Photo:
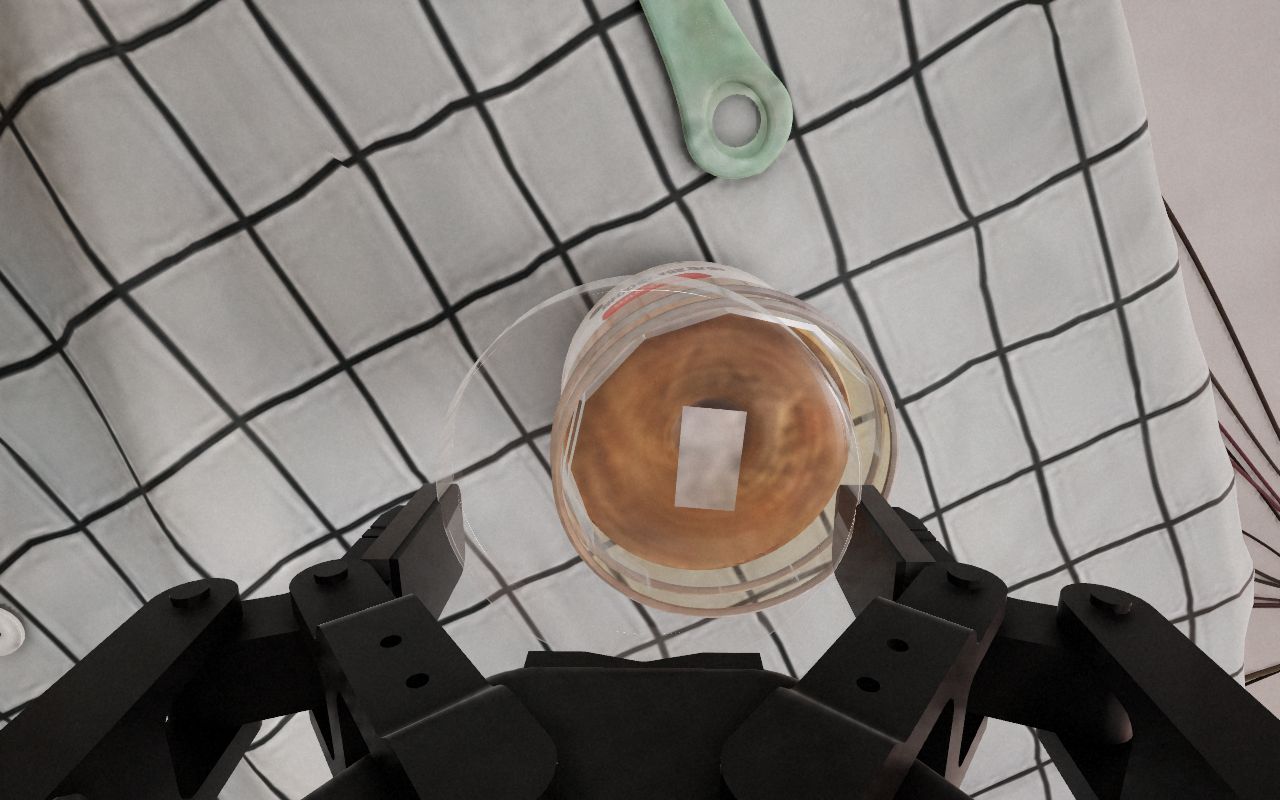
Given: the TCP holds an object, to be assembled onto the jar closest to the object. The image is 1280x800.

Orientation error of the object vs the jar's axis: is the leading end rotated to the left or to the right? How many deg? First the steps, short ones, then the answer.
Leading end at (648, 472)
10 mm back along its center line: (647, 493)
If it were straight, that would be at (652, 494)
The difference has a component of 4.9 px to the left
At about 4.92 px/mm, that's 4.9 / 4.92 = 1.0 mm
Its rear end leans asin(1.0 / 10) = 6° that way, so its leading end points to the right
Final answer: right, 6°

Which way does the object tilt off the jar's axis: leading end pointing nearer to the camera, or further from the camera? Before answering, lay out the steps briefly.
Leading end at (648, 472)
10 mm back along its center line: (647, 493)
If it were straight, that would be at (652, 494)
The difference has a component of 2.0 px nearer to the camera
At about 4.37 px/mm, that's 2.0 / 4.37 = 0.5 mm
Its rear end leans asin(0.5 / 10) = 3° that way, so its leading end points further from the camera
Final answer: further

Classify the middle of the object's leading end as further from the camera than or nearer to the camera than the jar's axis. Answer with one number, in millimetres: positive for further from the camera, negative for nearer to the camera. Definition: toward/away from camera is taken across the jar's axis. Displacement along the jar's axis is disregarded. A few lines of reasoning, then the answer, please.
Leading end at (648, 472), jar at (729, 473)
Gap along the axis ≈ 9.1 mm
Pushed straight on, it lands at (644, 454)
Its miss has a component of 45.7 px nearer to the camera
Scale that way ≈ 3.84 px/mm
Offset = 45.7 / 3.84 = 11.9 mm
Final answer: -11.9

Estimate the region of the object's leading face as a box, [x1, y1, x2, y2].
[451, 274, 846, 634]

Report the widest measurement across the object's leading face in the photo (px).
395 px

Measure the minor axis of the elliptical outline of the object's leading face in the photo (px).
358 px

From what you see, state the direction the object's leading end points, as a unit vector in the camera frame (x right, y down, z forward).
[0.02, -0.33, 0.94]

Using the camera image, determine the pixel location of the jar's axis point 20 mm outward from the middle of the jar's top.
(750, 516)

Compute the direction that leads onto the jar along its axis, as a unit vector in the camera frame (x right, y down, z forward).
[-0.09, -0.34, 0.94]

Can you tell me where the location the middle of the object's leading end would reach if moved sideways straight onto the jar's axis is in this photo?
(738, 491)
